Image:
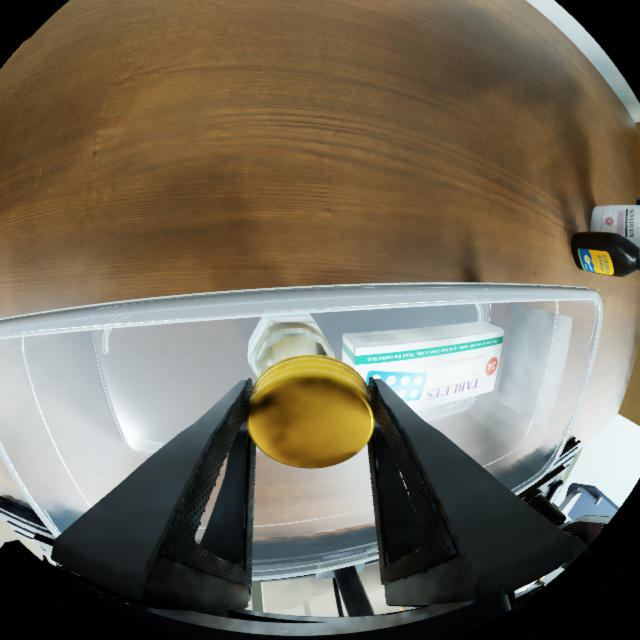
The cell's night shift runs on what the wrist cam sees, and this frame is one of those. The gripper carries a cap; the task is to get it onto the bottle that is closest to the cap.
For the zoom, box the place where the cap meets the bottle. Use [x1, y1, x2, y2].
[200, 290, 420, 510]
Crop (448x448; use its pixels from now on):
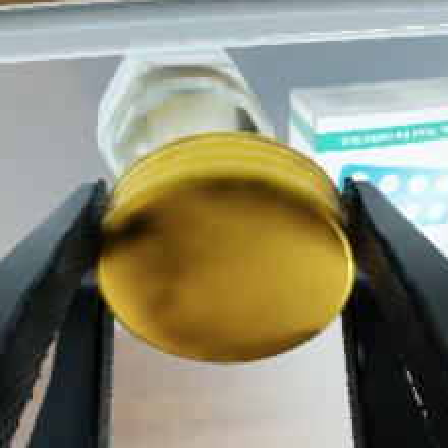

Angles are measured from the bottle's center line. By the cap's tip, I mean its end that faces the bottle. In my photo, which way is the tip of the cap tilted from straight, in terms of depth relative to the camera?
Toward the camera

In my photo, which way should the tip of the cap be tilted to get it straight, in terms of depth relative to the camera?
Away from the camera

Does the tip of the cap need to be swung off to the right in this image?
No.

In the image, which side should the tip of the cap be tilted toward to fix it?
Left
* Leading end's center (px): (225, 238)
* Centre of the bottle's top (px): (195, 163)
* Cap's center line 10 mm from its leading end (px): (225, 278)
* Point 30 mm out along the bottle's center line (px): (220, 231)
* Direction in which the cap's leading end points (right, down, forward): [-0.03, -0.35, 0.94]
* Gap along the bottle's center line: 32.8 mm
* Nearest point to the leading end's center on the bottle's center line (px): (223, 239)
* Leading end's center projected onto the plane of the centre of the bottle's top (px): (197, 162)
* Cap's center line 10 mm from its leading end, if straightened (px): (237, 271)
